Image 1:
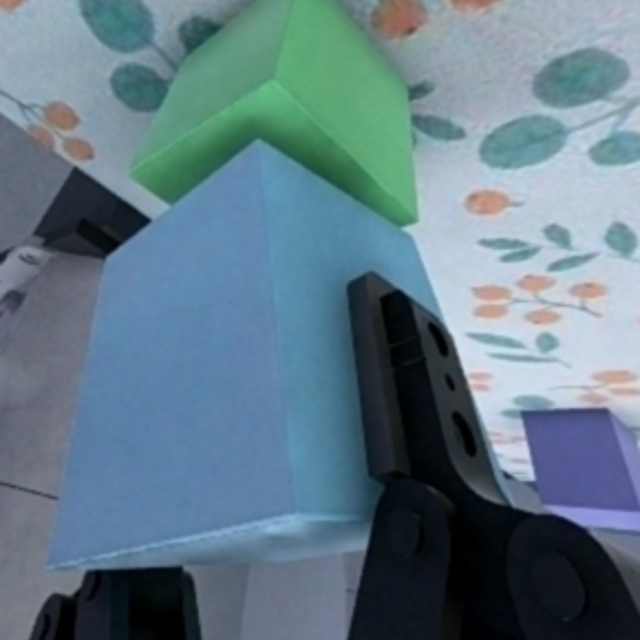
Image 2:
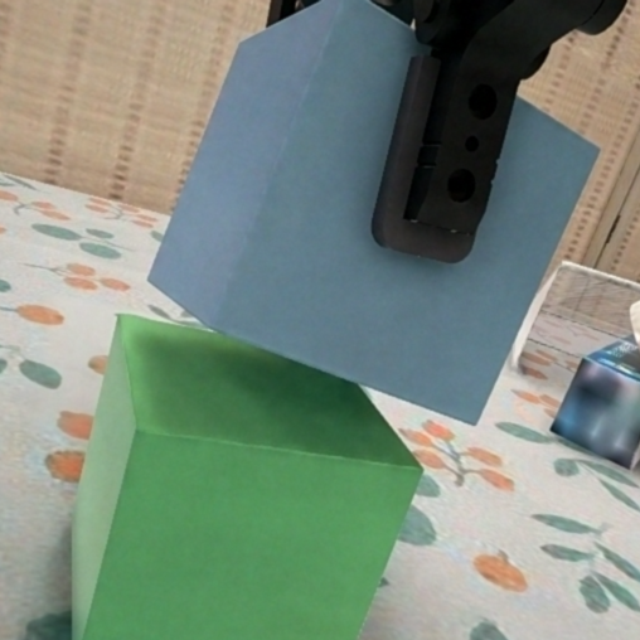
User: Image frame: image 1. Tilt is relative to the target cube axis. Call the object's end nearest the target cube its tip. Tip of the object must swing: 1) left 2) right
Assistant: 2
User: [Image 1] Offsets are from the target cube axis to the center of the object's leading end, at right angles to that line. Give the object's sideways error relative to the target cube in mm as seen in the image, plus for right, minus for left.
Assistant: +1.4 mm
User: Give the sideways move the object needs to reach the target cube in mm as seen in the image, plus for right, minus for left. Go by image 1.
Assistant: -1.4 mm
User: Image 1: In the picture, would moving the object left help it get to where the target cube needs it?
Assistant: Yes
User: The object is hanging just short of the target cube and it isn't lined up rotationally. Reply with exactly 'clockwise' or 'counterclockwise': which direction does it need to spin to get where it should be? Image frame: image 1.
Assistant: clockwise
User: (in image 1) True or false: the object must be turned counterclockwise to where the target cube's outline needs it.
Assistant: False
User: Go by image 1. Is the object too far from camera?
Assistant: Yes
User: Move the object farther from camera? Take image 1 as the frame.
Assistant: No
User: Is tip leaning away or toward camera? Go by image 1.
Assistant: away
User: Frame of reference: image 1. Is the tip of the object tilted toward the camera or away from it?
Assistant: away
